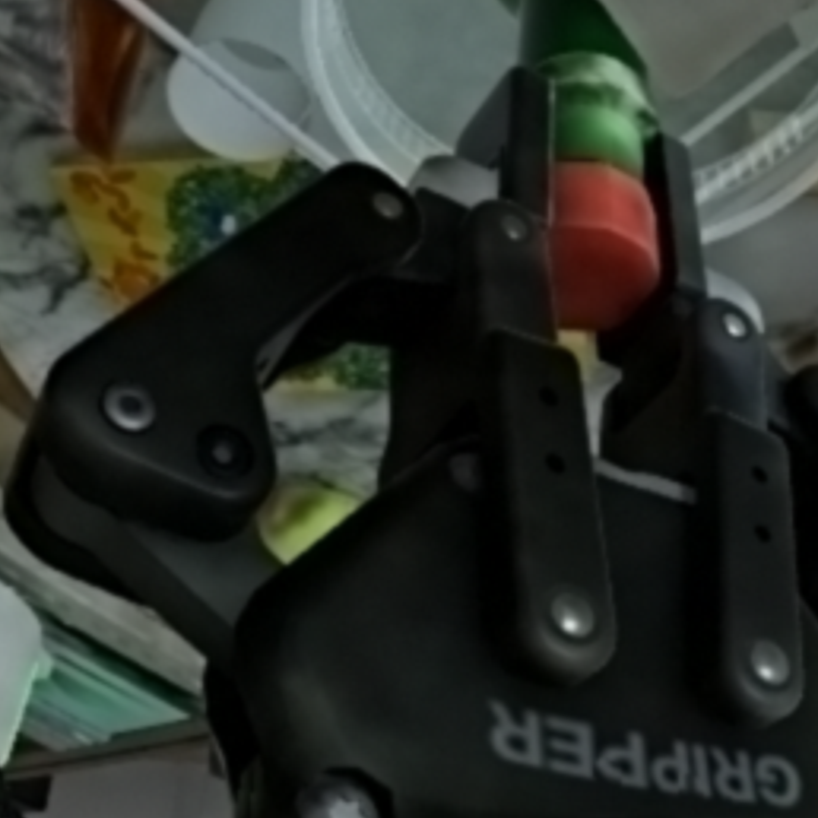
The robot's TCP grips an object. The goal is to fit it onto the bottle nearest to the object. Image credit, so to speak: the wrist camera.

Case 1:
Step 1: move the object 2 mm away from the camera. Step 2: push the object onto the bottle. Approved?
Yes. It's already straight, so go ahead.
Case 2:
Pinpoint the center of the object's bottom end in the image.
(578, 216)
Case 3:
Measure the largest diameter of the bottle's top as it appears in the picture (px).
125 px
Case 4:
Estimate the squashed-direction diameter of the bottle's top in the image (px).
94 px
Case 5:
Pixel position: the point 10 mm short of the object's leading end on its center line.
(579, 260)
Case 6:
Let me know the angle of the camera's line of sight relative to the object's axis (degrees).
43°
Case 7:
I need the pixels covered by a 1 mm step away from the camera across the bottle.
4.6
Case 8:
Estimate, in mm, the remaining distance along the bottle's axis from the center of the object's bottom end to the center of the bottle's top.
4 mm
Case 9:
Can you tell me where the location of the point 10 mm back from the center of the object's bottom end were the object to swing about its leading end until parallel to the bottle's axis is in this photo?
(579, 260)
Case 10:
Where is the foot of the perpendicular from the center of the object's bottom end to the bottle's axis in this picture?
(580, 223)
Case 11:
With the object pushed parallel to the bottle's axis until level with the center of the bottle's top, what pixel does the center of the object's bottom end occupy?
(578, 199)
